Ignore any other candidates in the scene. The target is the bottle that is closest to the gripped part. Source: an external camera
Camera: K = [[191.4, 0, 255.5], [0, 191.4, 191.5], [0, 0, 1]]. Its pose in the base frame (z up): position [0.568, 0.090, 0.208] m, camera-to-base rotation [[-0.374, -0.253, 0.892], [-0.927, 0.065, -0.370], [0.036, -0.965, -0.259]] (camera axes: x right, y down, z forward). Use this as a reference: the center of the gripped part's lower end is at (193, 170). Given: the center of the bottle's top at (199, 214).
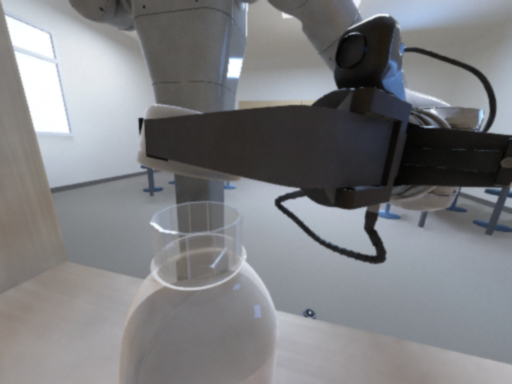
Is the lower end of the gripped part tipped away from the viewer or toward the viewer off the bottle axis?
Toward

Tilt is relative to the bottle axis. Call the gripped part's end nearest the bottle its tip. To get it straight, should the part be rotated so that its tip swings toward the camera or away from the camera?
Away from the camera

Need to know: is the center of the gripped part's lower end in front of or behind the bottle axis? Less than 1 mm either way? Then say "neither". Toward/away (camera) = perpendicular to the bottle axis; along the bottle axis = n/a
Behind

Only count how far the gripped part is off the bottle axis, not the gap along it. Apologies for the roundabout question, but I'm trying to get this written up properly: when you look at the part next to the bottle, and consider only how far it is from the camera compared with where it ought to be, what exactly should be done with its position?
Move it closer to the camera

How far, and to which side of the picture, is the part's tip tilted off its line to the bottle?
11.0° to the left

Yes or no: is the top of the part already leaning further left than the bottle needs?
no

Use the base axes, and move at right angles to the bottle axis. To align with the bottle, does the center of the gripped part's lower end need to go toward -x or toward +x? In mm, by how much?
8.5 mm -x

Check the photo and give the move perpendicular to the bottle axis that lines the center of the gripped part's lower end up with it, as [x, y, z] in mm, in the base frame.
[-8.5, -1.0, 0.0]

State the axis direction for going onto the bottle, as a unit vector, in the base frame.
[0.00, 0.00, -1.00]

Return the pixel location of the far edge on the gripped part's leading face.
(193, 166)

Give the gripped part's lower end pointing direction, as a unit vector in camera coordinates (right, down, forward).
[-0.20, 0.97, 0.15]

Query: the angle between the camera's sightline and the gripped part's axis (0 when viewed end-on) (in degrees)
84.2

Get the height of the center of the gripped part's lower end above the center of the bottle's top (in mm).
16.6

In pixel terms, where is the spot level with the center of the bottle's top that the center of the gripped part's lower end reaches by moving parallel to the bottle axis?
(195, 207)
